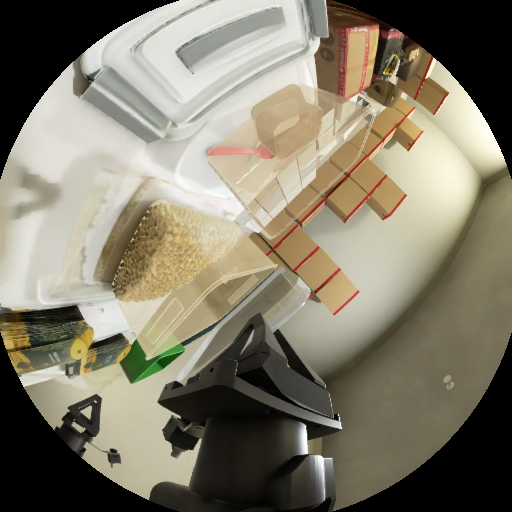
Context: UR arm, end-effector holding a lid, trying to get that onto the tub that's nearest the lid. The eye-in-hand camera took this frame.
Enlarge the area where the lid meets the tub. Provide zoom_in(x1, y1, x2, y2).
zoom_in(30, 190, 330, 490)
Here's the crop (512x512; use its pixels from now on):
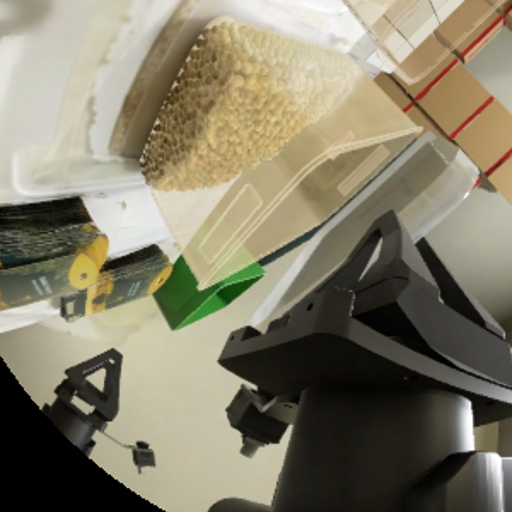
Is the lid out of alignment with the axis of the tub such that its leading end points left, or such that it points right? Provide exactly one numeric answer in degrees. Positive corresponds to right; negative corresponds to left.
-5
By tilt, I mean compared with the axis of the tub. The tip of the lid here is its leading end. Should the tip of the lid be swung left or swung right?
It should be swung right.
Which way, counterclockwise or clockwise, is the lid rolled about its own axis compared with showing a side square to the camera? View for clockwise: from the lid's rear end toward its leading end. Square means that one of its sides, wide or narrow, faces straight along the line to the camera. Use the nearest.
Counterclockwise
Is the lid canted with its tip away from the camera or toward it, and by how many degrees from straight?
Tip toward the camera, 9°
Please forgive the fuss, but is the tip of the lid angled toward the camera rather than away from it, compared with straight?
Yes
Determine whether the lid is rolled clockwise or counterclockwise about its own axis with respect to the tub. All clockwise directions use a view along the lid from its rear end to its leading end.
Clockwise
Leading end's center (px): [354, 213]
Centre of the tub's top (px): [324, 204]
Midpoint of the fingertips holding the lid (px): [399, 228]
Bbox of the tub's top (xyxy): [192, 126, 427, 295]
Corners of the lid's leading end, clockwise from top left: [315, 232], [429, 128], [465, 151], [226, 346]
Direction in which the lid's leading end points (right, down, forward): [-0.69, -0.72, 0.05]
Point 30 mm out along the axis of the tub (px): [342, 226]
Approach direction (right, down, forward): [-0.65, -0.73, 0.23]
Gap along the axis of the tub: 28.7 mm
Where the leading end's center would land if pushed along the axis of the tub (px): [335, 190]
